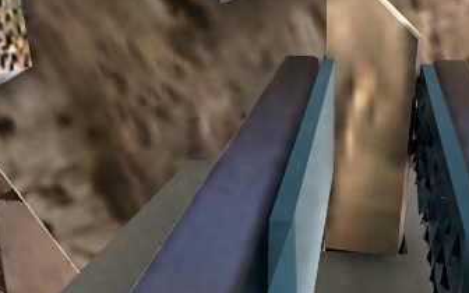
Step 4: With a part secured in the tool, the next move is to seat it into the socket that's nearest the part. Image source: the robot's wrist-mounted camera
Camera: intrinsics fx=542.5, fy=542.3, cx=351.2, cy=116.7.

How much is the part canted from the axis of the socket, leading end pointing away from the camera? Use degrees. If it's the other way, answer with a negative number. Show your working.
Leading end at (364, 244)
30 mm back along its center line: (371, 88)
If it were straight, that would be at (370, 88)
The difference has a component of 0.1 px farther from the camera
At about 1.06 px/mm, that's 0.1 / 1.06 = 0.1 mm
Its back end leans asin(0.1 / 30) = 0° that way
So: 0
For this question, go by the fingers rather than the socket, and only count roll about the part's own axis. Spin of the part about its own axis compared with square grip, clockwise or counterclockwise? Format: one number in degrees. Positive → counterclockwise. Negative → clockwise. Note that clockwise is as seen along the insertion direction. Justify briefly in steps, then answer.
Across its leading end, its midline runs from (329, 239) to (399, 249)
Square in the fingers, that would run from (328, 242) to (400, 246)
So it's rolled about 11° clockwise
So: -11
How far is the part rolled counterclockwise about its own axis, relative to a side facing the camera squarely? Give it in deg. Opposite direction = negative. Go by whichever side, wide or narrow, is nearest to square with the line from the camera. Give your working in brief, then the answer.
Across its leading end, its midline runs from (329, 239) to (399, 249)
Square to the camera, that would run from (328, 242) to (400, 246)
So it's rolled about 11° clockwise
So: -11
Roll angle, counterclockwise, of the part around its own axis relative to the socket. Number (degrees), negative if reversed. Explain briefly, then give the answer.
Across its leading end, its midline runs from (329, 239) to (399, 249)
Matched to the socket, that would run from (328, 243) to (400, 246)
So it's rolled about 13° clockwise
So: -13
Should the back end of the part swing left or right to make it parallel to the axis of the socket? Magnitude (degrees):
0°
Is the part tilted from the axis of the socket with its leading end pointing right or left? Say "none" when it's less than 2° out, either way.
none
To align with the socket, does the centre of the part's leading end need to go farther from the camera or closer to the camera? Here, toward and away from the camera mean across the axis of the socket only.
farther
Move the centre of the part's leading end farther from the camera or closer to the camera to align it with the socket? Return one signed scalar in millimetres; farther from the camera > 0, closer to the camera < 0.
3.5
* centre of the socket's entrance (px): (365, 242)
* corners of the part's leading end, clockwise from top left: (334, 232), (402, 241), (396, 258), (324, 247)
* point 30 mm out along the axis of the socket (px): (371, 92)
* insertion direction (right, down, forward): [-0.03, 0.97, 0.24]
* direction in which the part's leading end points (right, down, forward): [-0.04, 0.97, 0.24]
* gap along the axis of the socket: 1.3 mm
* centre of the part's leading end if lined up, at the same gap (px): (365, 236)
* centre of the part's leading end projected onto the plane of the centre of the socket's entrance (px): (363, 250)
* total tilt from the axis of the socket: 0°
